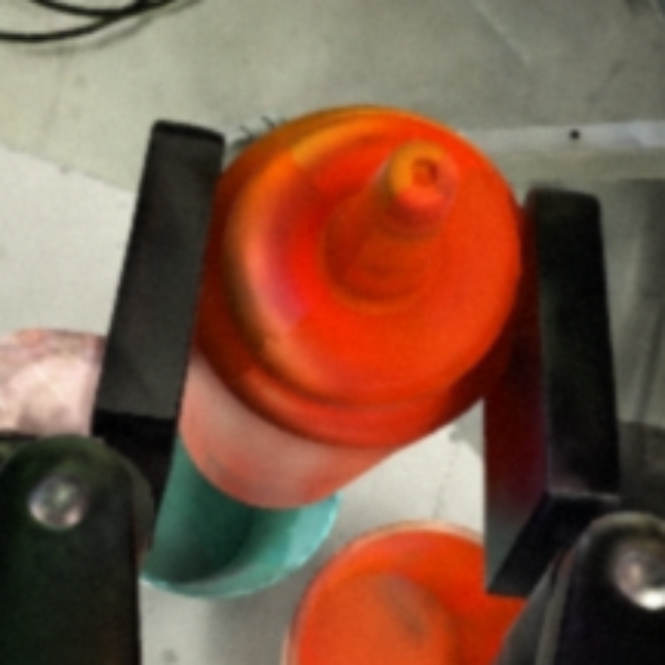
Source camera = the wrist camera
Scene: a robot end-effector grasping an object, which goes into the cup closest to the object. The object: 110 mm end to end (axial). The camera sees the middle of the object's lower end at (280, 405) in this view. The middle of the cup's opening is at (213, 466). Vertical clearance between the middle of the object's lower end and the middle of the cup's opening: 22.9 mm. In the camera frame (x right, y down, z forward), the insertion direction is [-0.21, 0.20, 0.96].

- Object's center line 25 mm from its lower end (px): (298, 392)
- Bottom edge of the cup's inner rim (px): (211, 595)
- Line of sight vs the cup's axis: 12 degrees
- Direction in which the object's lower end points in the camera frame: [-0.13, 0.08, 0.99]
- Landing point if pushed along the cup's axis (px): (256, 430)
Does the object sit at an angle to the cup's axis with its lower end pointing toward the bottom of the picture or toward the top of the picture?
Up
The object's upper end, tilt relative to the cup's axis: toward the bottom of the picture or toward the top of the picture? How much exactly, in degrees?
7 degrees down
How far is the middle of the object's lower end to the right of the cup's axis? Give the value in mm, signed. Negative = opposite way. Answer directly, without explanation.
+7.8
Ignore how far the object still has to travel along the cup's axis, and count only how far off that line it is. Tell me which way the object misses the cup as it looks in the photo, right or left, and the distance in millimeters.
Right, 7.8 millimeters
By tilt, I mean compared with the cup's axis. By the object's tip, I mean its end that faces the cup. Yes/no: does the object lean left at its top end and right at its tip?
yes
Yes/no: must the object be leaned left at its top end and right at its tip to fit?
no
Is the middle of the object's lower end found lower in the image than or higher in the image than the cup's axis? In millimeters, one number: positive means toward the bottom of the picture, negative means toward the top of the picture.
-6.8
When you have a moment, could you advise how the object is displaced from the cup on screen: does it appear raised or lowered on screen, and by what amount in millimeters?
Raised, 6.8 mm
